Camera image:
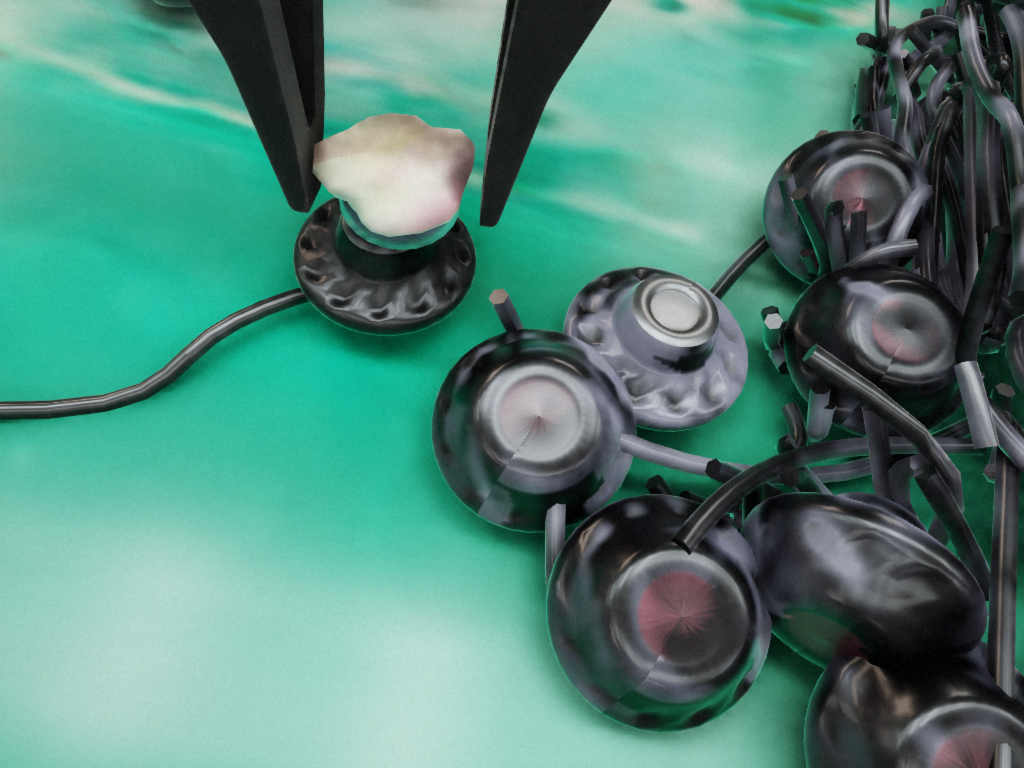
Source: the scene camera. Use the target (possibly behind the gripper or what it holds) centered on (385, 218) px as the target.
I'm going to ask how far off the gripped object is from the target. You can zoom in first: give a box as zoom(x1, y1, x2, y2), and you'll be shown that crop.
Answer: zoom(300, 110, 490, 300)
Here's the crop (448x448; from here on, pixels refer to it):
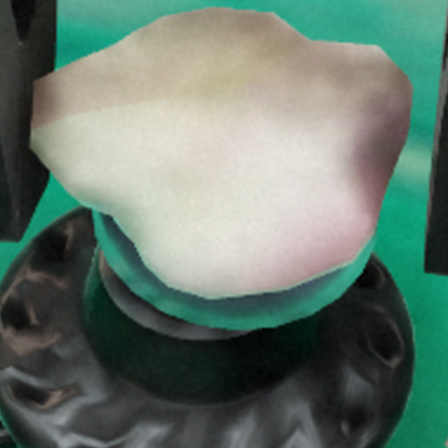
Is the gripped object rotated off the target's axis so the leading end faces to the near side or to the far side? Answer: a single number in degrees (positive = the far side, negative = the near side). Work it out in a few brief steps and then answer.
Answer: Leading end at [237, 209]
10 mm back along its center line: [235, 134]
If it were straight, that would be at [236, 124]
The difference has a component of 9.0 px to the near side
At about 8.86 px/mm, that's 9.0 / 8.86 = 1.0 mm
Its tail end leans asin(1.0 / 10) = 6° that way, so its leading end points to the far side
=> +6
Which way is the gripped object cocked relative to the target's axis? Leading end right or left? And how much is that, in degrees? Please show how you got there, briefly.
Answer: Leading end at [237, 209]
10 mm back along its center line: [235, 134]
If it were straight, that would be at [236, 124]
The difference has a component of 1.0 px left
At about 12.23 px/mm, that's 1.0 / 12.23 = 0.1 mm
Its tail end leans asin(0.1 / 10) = 1° that way, so its leading end points right
=> right, 1°
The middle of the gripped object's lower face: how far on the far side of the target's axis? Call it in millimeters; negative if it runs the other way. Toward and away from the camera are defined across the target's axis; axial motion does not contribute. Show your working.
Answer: Leading end at [237, 209], target at [201, 256]
Gap along the axis ≈ 4.4 mm
Pushed straight on, it lands at [237, 243]
Its miss has a component of 13.9 px to the far side
Scale that way ≈ 8.53 px/mm
Offset = 13.9 / 8.53 = 1.6 mm
=> +1.6
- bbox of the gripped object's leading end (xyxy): [91, 96, 379, 330]
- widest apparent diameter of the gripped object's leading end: 288 px
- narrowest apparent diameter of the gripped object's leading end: 232 px
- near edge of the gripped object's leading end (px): [240, 330]
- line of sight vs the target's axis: 42°
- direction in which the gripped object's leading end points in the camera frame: [-0.13, 0.39, 0.91]
